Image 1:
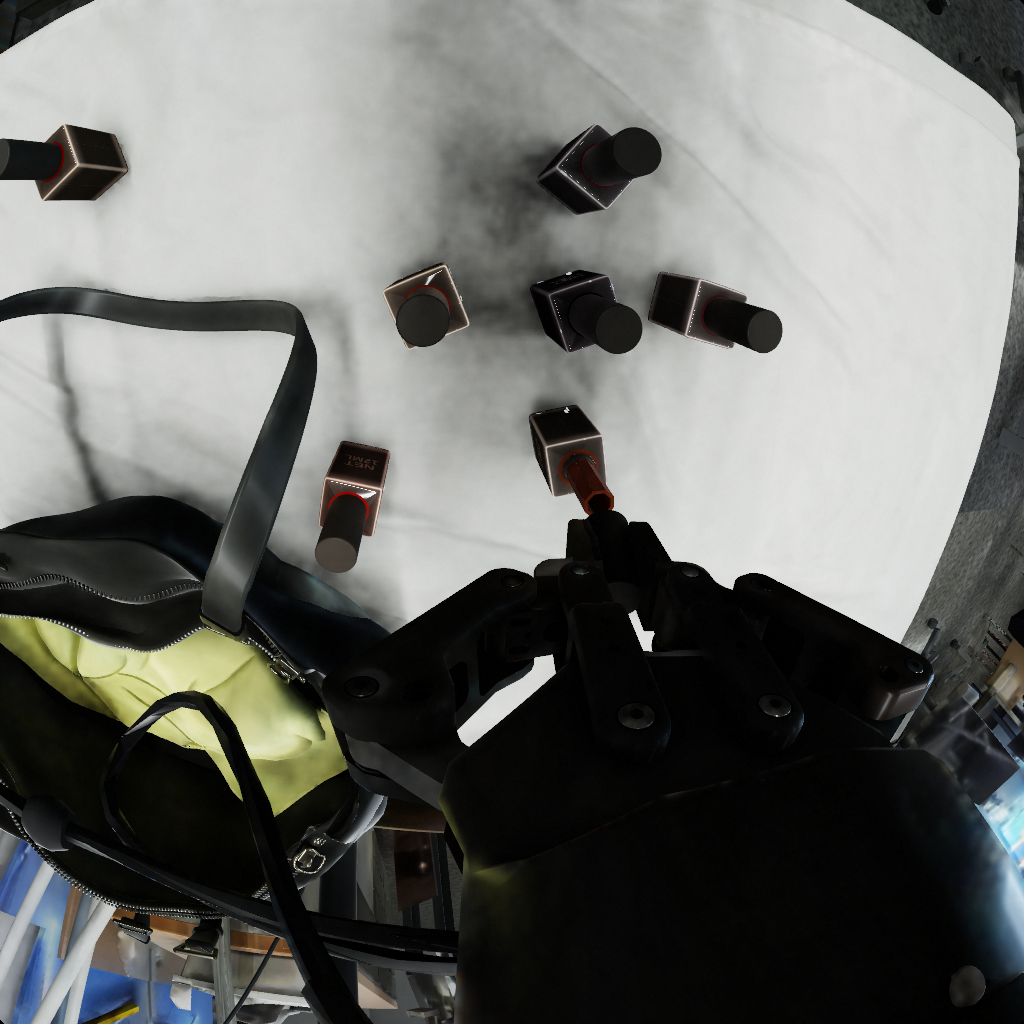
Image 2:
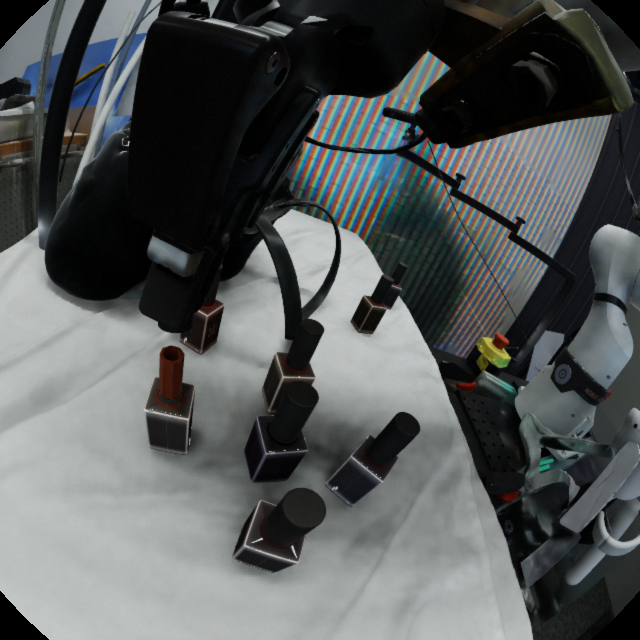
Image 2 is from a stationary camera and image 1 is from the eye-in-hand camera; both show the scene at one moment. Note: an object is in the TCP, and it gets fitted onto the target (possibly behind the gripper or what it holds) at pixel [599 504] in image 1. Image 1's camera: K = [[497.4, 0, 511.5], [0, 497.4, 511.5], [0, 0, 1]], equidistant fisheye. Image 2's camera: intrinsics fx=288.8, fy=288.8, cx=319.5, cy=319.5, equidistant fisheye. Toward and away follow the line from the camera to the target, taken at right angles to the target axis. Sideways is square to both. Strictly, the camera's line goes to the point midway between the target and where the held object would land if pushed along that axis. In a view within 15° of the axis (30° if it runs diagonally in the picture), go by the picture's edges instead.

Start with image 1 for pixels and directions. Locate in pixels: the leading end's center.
(605,527)
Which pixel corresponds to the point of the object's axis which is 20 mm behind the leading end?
(611,567)
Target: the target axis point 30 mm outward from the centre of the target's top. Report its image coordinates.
(624,548)
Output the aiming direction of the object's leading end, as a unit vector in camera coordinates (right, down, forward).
[0.04, -0.62, 0.78]
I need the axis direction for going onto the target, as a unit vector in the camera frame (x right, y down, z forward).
[-0.13, -0.50, 0.86]
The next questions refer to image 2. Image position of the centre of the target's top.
(172,354)
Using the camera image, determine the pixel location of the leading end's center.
(175,325)
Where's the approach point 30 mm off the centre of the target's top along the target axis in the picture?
(176,303)
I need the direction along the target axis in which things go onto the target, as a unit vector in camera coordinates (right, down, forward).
[-0.36, 0.79, 0.49]
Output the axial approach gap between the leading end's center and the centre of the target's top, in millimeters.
16
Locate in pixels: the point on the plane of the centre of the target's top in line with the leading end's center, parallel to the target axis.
(173,350)
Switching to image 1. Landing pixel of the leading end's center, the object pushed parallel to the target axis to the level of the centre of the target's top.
(592,505)
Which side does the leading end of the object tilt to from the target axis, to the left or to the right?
Right
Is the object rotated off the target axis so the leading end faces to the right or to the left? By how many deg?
13 degrees right
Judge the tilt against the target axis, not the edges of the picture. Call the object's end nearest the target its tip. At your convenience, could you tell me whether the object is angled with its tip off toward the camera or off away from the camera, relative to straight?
Toward
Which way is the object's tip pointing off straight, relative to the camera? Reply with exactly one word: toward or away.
toward
